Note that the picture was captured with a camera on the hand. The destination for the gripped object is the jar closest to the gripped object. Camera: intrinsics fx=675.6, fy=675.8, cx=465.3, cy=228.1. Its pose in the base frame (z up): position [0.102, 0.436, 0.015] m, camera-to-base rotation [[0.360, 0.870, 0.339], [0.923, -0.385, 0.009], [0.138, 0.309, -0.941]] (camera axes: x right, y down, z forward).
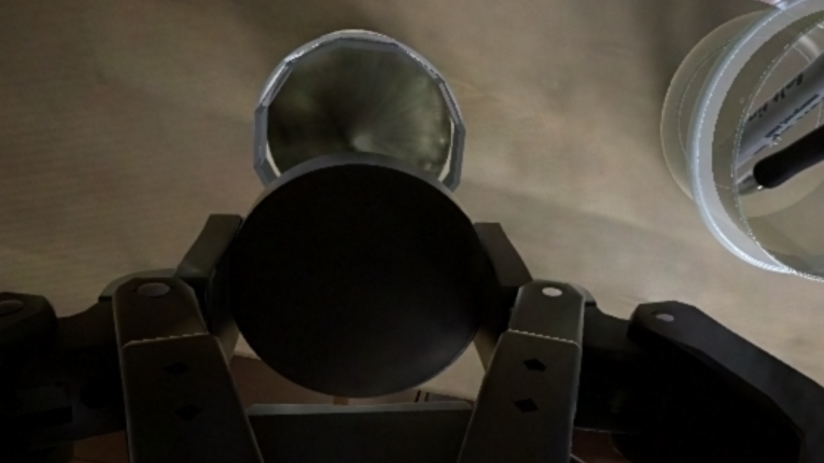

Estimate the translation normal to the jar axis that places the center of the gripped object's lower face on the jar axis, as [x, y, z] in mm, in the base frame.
[-22.2, 9.7, 0.0]
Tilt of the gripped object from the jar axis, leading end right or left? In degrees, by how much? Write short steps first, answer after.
Leading end at [361, 266]
10 mm back along its center line: [361, 284]
If it were straight, that would be at [360, 284]
The difference has a component of 0.7 px right
At about 4.97 px/mm, that's 0.7 / 4.97 = 0.1 mm
Its rear end leans asin(0.1 / 10) = 1° that way, so its leading end points left
=> left, 1 deg
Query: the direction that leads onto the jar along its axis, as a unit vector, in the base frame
[0.00, 0.00, -1.00]
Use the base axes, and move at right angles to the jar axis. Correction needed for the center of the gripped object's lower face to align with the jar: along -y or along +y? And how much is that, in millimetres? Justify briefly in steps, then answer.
Move right ≈ -0.8 mm, along [0.43, 0.90, 0.00]
Move farther from the camera ≈ -24.2 mm, along [0.90, -0.43, 0.00]
y: -0.8 × 0.9 + -24.2 × -0.43 = 9.7 mm
=> +y, 9.7 mm
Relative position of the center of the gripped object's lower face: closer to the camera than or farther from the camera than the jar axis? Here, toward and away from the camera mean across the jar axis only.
farther
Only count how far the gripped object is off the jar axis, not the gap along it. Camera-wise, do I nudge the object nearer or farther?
nearer
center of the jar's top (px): [360, 149]
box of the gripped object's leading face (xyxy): [236, 151, 478, 370]
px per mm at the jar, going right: 4.7
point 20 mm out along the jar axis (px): [359, 170]
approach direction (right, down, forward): [-0.14, -0.31, 0.94]
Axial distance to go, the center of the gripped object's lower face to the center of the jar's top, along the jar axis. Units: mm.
Unclear when looking along the axis: roughly 0 to 11 mm. A look from the side would settle it.
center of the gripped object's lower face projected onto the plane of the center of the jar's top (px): [361, 253]
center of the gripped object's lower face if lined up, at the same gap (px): [360, 156]
